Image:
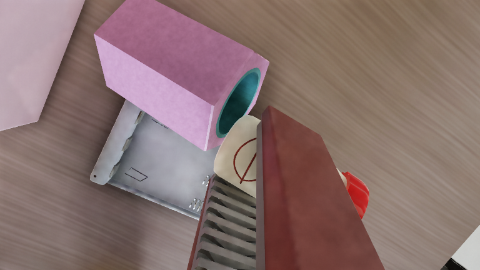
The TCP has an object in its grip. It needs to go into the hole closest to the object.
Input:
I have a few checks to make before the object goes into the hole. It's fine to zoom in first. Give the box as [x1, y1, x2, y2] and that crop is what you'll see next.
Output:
[120, 40, 350, 270]
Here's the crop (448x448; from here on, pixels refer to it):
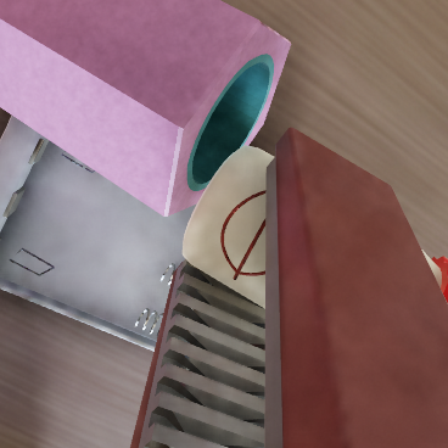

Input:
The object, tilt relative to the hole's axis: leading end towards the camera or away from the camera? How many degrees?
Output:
towards, 5°

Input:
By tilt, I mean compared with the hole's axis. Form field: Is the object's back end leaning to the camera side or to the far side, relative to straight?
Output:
The back end leans 5° to the far side.

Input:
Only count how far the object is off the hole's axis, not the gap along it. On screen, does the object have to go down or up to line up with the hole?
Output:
Up

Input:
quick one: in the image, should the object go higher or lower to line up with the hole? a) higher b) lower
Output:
a

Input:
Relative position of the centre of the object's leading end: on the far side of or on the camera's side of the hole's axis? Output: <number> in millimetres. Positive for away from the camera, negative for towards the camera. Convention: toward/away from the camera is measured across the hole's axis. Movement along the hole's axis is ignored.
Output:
-0.8

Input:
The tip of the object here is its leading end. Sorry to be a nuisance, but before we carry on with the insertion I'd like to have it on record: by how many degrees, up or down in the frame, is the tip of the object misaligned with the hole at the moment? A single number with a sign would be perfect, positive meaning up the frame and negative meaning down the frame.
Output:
-2°

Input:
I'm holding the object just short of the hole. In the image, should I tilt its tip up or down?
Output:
Up

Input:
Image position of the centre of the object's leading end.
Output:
[211, 198]

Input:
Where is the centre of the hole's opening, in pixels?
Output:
[232, 125]

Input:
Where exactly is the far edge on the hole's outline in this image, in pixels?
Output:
[245, 139]

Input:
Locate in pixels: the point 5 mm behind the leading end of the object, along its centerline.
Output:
[236, 212]

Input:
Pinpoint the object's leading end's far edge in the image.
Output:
[222, 199]

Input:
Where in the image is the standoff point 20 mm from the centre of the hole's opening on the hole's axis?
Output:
[331, 183]

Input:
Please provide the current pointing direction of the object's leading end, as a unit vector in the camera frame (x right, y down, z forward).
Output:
[-0.86, -0.48, 0.15]

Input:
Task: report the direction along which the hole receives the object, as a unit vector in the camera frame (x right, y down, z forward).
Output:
[-0.83, -0.51, 0.23]

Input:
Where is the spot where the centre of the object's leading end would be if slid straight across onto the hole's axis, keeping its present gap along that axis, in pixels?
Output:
[250, 136]

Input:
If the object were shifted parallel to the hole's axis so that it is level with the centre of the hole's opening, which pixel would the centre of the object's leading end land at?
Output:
[194, 186]
